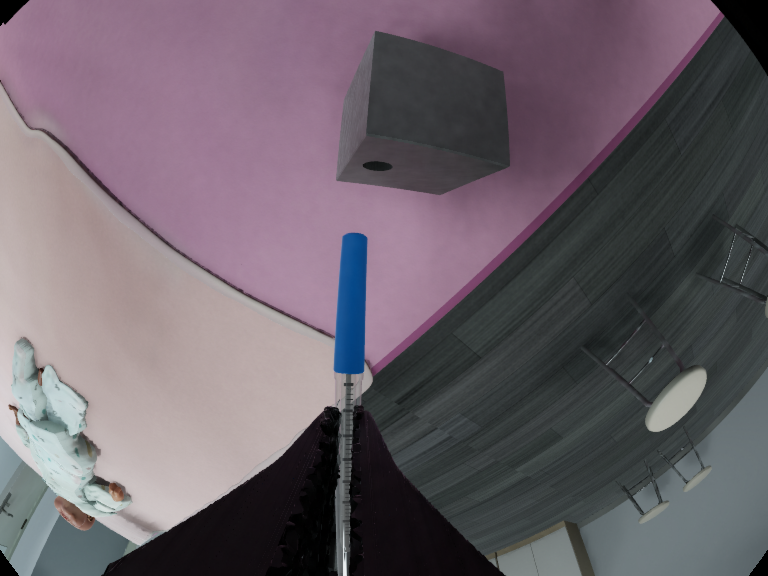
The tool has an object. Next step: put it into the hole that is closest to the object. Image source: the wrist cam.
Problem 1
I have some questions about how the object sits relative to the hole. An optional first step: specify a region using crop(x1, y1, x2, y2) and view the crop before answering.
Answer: crop(210, 100, 500, 390)
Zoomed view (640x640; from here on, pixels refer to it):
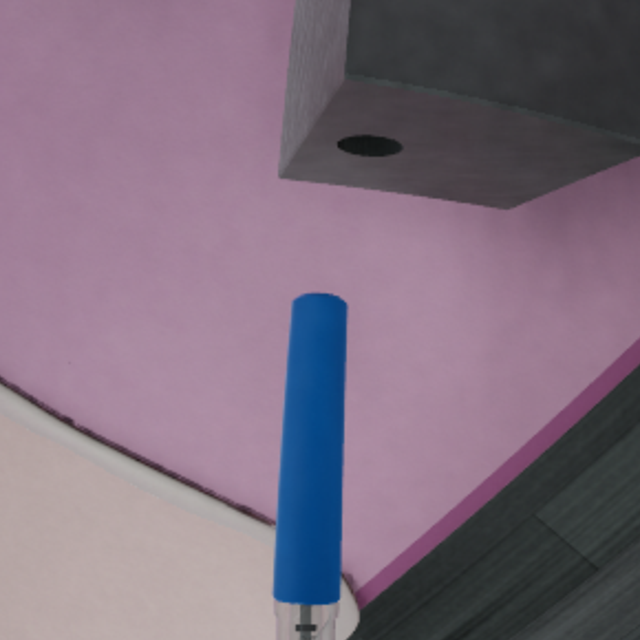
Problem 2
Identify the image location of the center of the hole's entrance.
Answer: [369, 146]
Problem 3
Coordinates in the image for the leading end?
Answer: [320, 298]
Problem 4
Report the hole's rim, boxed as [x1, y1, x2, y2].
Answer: [337, 135, 402, 156]
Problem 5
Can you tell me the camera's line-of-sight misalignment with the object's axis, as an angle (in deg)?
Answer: 75°
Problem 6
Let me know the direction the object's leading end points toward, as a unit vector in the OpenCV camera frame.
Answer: [0.04, -0.99, 0.10]
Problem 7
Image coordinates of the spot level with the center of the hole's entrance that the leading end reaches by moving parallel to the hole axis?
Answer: [330, 139]
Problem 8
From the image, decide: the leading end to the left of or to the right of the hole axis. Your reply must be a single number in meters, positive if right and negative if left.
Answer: -0.0057
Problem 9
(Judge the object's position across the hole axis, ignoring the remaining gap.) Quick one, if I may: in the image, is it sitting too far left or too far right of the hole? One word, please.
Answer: left
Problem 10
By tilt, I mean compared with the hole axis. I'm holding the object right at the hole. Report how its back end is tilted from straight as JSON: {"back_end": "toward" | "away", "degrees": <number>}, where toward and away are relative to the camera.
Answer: {"back_end": "toward", "degrees": 9}
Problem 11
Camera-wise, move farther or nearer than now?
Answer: Farther
